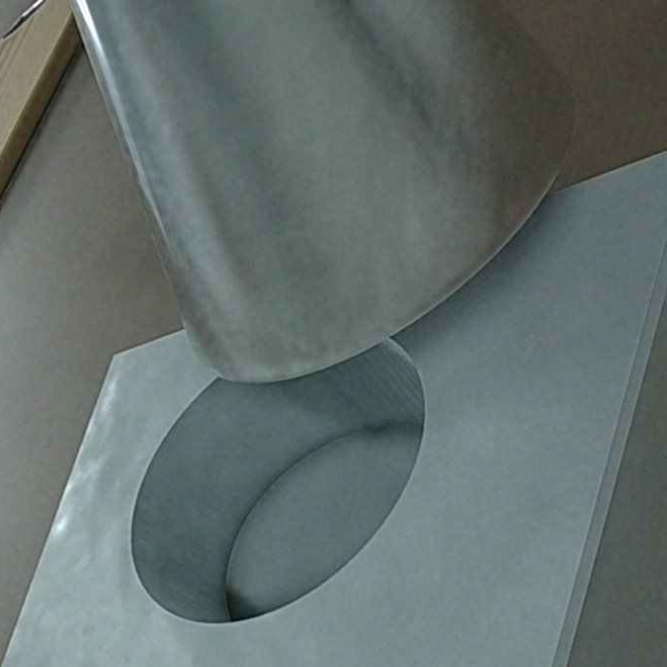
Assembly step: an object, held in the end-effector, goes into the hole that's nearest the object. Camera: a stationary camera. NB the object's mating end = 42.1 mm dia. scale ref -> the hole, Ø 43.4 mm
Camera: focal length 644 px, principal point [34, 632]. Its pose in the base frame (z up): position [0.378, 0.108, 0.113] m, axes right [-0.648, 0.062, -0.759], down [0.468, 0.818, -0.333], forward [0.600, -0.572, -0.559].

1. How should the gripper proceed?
Swing the object's back end 6 degrees left and 2 degrees closer to the camera, pivoting on its leading end. Move the object 25.7 mm left and 10.2 mm closer to the camera. Then guide it straight in.

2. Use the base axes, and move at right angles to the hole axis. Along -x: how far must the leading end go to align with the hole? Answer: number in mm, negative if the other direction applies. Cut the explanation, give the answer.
-23.8

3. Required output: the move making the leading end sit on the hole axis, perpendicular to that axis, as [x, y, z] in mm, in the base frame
[23.8, 14.1, 0.0]

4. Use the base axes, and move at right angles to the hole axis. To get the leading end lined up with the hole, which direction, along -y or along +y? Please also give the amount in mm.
+y, 14.1 mm

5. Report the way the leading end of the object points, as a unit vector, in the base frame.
[0.10, 0.06, -0.99]

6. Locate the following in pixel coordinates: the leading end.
[347, 232]

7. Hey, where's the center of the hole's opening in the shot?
[250, 473]

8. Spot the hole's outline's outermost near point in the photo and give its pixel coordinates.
[324, 582]

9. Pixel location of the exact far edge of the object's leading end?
[277, 188]

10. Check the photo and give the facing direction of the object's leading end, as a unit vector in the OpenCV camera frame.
[0.69, 0.43, 0.58]

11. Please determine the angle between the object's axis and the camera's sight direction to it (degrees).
59 degrees

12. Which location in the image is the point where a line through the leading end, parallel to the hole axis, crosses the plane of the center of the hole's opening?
[382, 282]
